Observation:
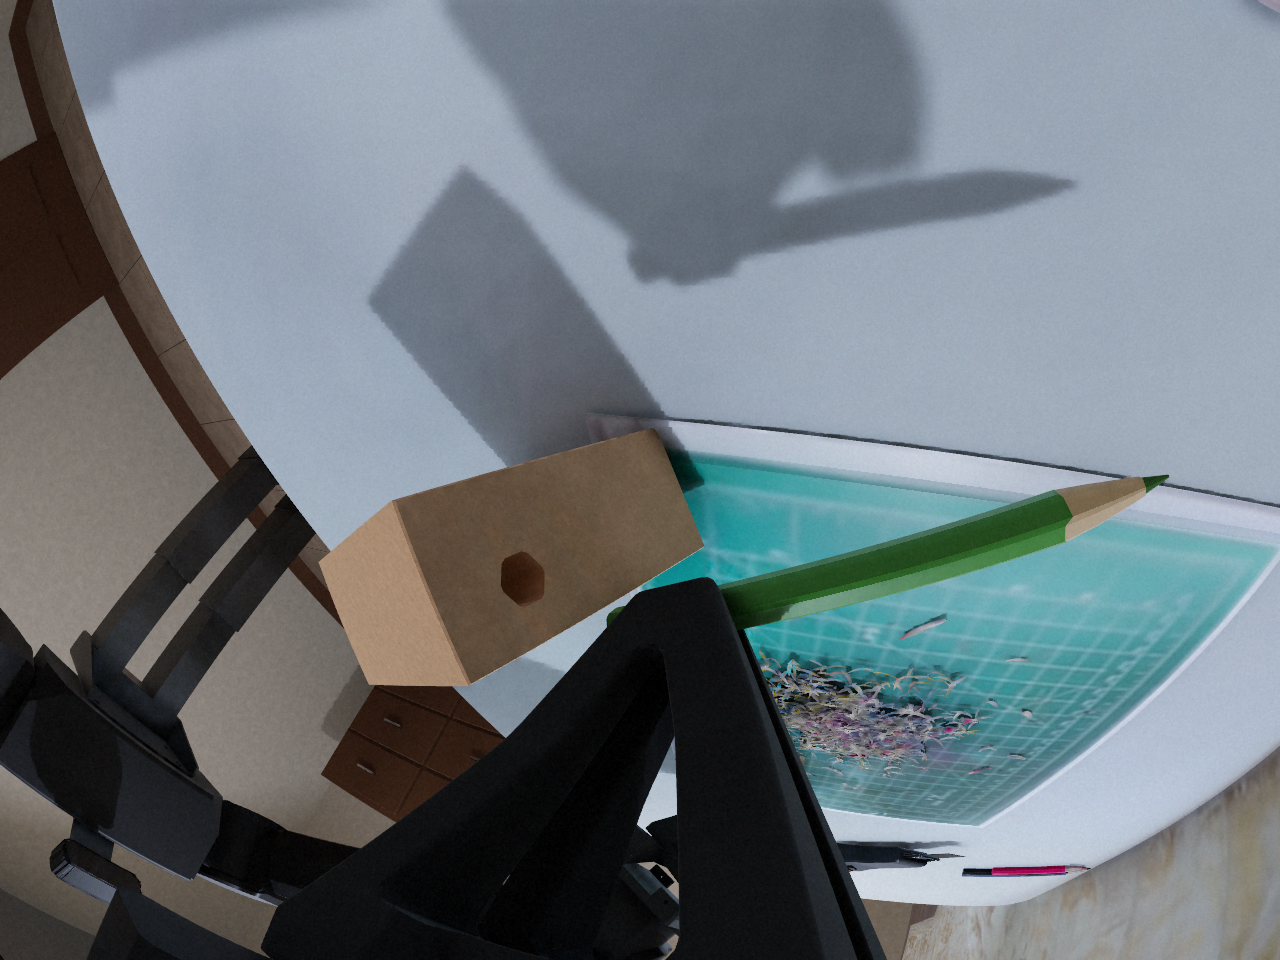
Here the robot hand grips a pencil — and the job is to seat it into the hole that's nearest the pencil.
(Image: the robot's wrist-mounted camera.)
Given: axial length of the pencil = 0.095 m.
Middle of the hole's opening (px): (523, 578)
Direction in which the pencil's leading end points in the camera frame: [-0.85, 0.28, 0.44]

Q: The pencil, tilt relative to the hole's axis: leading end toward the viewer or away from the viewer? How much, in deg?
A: Toward, 15 degrees

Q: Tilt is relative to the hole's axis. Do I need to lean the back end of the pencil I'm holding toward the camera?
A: Yes.
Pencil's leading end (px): (616, 629)

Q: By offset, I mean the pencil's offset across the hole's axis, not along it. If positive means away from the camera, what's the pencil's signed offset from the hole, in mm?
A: +6.6 mm

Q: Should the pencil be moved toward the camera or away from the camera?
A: toward the camera
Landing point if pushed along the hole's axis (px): (565, 637)
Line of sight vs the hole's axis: 35 degrees

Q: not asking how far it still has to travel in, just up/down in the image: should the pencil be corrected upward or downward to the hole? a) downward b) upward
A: b
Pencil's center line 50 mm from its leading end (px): (902, 564)
